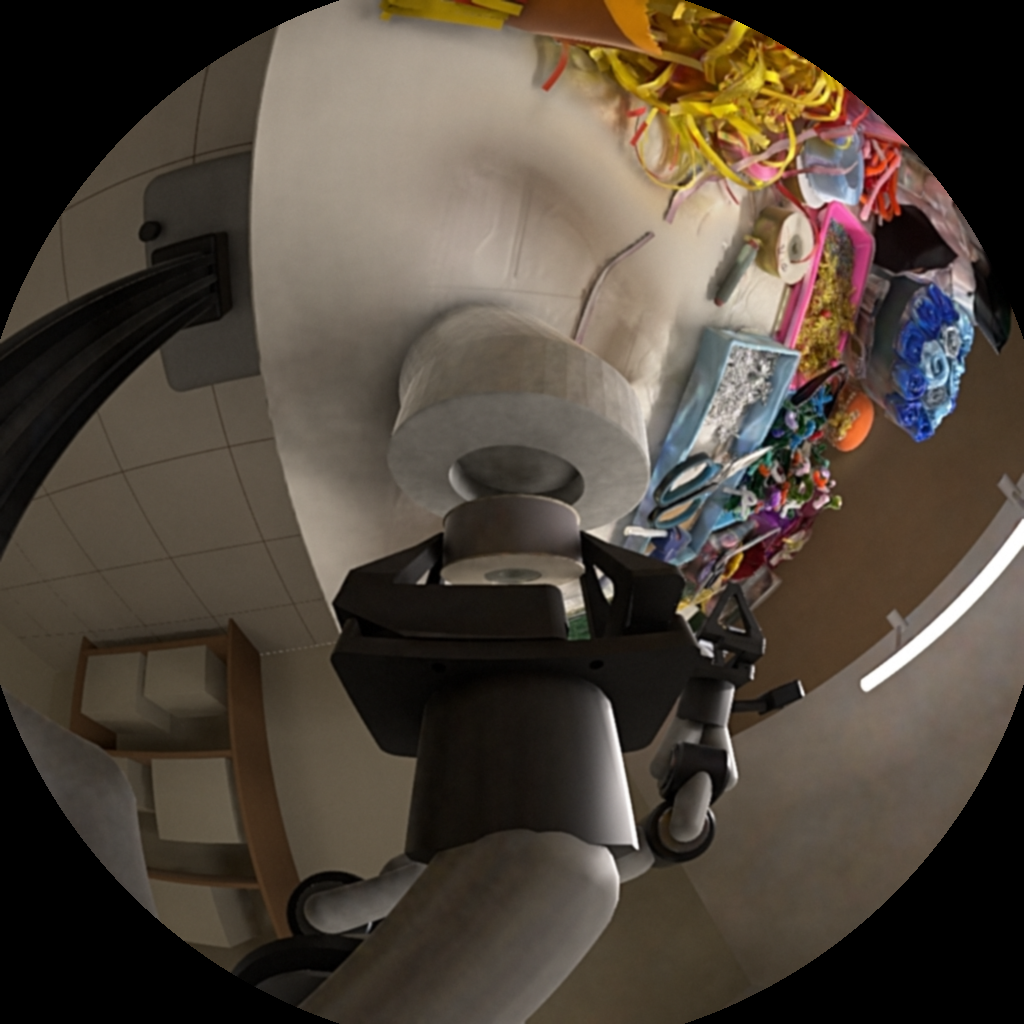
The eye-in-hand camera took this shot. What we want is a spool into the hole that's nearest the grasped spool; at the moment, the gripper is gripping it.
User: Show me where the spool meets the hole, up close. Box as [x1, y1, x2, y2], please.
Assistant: [300, 360, 570, 630]
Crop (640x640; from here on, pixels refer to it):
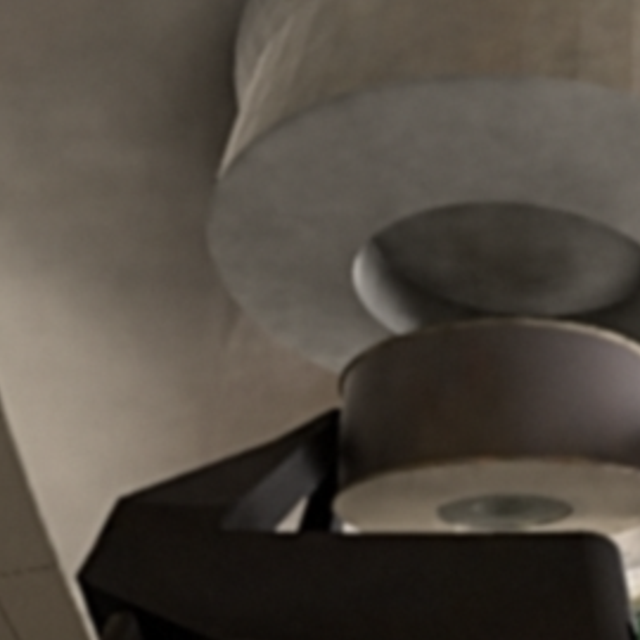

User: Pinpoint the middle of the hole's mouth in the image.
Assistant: [513, 298]

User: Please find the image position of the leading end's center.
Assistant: [500, 391]

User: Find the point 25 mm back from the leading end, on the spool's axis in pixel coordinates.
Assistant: [503, 505]

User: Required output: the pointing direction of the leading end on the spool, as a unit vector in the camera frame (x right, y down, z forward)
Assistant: [-0.02, -0.91, 0.41]

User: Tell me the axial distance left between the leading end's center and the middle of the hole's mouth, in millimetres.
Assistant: 20.7 mm

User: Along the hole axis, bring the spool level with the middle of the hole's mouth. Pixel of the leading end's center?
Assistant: [509, 307]

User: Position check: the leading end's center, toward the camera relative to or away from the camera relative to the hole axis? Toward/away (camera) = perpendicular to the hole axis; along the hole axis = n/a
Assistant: Away

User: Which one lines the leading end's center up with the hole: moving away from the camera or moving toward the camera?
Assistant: Toward

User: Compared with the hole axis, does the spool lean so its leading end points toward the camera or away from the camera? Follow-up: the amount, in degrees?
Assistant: Toward, 2°

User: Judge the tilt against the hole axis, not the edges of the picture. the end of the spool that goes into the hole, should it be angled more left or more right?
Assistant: right
